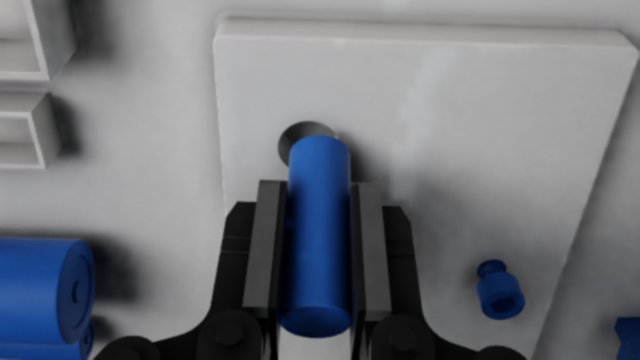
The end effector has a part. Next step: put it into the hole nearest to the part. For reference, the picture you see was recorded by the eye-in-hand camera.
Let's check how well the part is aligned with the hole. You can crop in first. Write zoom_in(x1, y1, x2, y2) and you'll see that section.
zoom_in(90, 50, 400, 360)
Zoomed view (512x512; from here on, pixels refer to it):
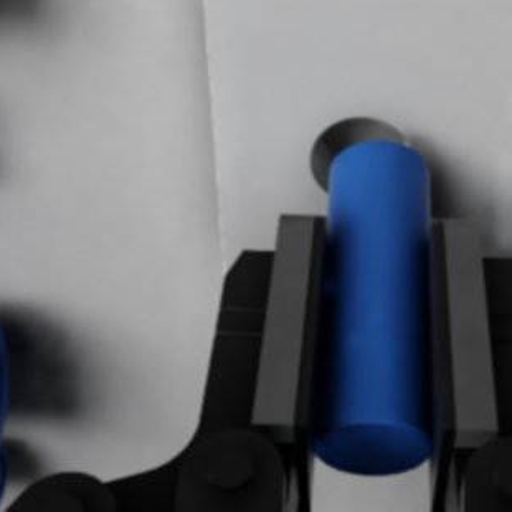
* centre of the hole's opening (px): (361, 162)
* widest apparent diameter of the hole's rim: 102 px
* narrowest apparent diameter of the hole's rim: 85 px
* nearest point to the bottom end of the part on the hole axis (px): (361, 172)
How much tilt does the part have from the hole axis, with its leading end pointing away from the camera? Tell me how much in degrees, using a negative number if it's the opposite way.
-15.4
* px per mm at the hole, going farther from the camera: 5.1
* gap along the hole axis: 3.0 mm
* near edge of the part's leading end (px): (380, 138)
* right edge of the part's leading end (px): (429, 174)
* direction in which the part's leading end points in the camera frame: [0.02, -0.77, 0.63]
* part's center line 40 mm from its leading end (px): (373, 389)
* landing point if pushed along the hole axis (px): (379, 162)
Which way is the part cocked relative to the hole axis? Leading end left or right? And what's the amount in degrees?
right, 0.8°
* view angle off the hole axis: 32.3°
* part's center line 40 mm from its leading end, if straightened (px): (379, 339)
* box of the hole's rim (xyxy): [311, 118, 413, 204]
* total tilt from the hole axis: 15.4°
